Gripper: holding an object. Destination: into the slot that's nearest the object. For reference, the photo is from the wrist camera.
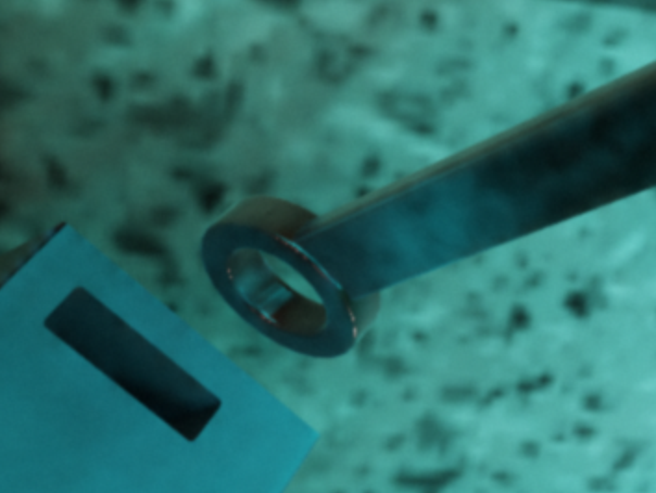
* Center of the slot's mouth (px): [136, 364]
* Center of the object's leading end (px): [247, 296]
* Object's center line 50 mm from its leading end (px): [397, 233]
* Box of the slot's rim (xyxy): [40, 283, 223, 443]
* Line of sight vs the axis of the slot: 27 degrees
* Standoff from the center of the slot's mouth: 6.6 mm
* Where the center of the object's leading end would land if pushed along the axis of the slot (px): [227, 304]
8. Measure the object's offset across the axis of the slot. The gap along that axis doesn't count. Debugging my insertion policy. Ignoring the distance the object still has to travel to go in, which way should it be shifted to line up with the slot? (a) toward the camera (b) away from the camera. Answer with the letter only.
a
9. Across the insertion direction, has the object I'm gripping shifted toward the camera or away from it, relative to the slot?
It has shifted away from the camera.
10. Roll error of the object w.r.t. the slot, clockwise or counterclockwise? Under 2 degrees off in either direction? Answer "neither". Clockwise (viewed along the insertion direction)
Clockwise
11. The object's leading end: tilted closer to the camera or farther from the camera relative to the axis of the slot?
Farther
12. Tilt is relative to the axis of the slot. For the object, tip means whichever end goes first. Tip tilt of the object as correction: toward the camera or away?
As correction, the tip should be tilted 5° toward the camera.
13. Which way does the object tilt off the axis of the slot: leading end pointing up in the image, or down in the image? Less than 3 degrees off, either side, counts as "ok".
ok
